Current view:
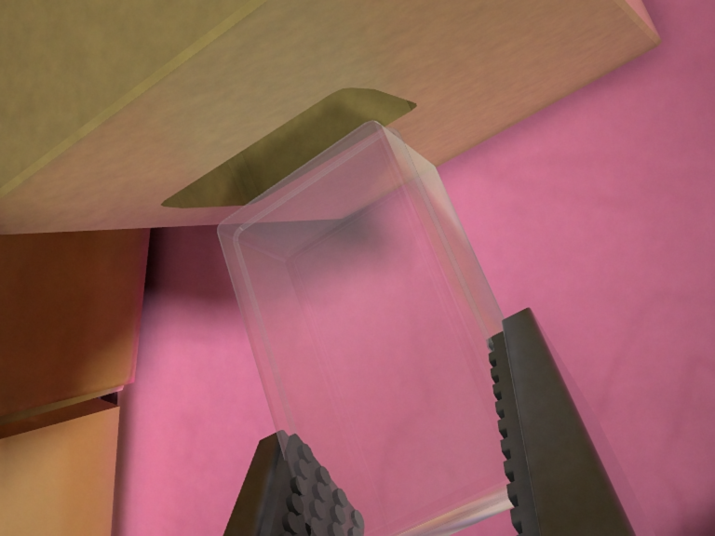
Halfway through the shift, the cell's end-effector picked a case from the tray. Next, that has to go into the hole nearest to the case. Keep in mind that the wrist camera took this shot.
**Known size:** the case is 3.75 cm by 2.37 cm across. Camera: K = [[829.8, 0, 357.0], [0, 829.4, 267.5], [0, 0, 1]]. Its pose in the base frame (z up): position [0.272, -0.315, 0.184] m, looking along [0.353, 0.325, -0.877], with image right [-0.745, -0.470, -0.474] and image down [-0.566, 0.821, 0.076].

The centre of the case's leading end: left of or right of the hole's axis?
right
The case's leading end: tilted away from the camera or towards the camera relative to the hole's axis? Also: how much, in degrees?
19 deg away
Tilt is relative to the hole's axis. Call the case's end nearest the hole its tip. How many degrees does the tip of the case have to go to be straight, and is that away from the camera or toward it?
19°, toward the camera
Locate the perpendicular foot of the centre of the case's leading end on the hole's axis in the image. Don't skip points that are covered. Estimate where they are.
(301, 179)
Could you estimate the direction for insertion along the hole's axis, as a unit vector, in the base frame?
[0.85, -0.52, 0.00]
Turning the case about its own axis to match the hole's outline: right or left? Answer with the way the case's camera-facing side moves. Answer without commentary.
left
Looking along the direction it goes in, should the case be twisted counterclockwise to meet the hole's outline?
Yes.
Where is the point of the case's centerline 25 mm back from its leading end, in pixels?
(368, 306)
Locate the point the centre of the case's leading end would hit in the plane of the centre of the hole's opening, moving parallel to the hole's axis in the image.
(314, 165)
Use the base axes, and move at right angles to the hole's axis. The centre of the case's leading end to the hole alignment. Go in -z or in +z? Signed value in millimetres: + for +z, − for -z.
+11.9
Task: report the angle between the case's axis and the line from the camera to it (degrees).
58
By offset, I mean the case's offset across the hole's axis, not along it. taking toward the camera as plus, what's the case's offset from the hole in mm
-11.9 mm
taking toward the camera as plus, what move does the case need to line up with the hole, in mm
+11.9 mm
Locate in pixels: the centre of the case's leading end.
(324, 188)
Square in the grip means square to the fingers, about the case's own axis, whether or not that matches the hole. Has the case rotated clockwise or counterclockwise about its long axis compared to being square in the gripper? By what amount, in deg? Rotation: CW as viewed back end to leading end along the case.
6 deg counterclockwise
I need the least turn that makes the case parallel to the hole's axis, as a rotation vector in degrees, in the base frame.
[-9, -15, -7]
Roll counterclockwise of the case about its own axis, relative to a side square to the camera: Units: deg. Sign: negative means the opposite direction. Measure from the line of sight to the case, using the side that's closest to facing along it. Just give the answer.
+24
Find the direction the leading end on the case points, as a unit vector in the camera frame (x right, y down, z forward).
[-0.32, -0.84, 0.44]
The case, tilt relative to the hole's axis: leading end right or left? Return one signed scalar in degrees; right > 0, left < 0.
+2
